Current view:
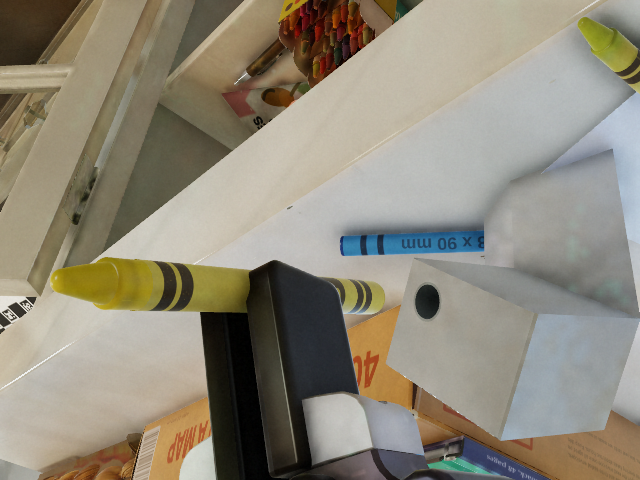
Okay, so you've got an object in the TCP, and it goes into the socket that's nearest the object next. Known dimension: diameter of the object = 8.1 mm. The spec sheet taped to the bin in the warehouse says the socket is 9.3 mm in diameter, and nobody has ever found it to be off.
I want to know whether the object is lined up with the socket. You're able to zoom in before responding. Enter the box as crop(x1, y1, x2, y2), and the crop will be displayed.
crop(300, 190, 500, 390)
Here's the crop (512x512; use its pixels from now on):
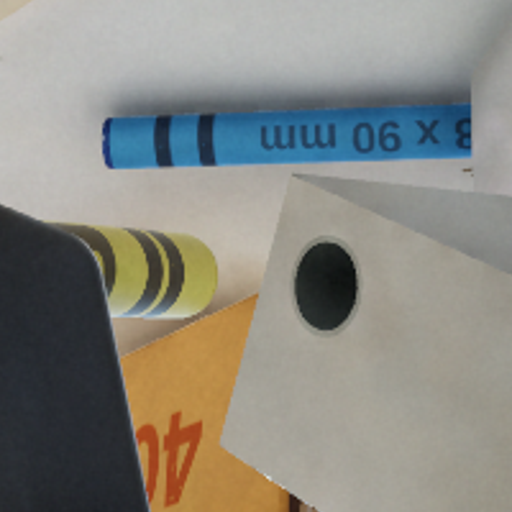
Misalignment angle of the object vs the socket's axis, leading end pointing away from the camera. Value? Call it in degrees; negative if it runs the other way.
+21
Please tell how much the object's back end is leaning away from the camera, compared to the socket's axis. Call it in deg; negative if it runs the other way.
-21
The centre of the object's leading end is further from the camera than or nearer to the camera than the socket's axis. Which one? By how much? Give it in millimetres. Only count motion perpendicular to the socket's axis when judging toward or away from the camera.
4 mm nearer
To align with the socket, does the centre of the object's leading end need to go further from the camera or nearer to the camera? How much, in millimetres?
4 mm further
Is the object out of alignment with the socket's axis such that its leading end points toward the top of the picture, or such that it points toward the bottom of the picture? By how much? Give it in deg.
0 degrees
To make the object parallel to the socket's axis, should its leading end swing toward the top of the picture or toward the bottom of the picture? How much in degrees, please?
0 degrees
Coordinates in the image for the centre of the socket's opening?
(325,286)
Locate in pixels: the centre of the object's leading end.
(183,275)
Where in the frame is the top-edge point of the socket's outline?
(327,241)
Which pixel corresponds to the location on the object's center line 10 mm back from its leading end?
(130,272)
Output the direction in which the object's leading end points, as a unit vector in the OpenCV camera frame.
[0.55, 0.09, 0.83]
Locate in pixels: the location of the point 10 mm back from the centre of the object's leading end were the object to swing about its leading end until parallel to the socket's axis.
(100,270)
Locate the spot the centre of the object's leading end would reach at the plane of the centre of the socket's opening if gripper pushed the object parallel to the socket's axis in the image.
(351,285)
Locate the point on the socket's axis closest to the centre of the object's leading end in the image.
(158,276)
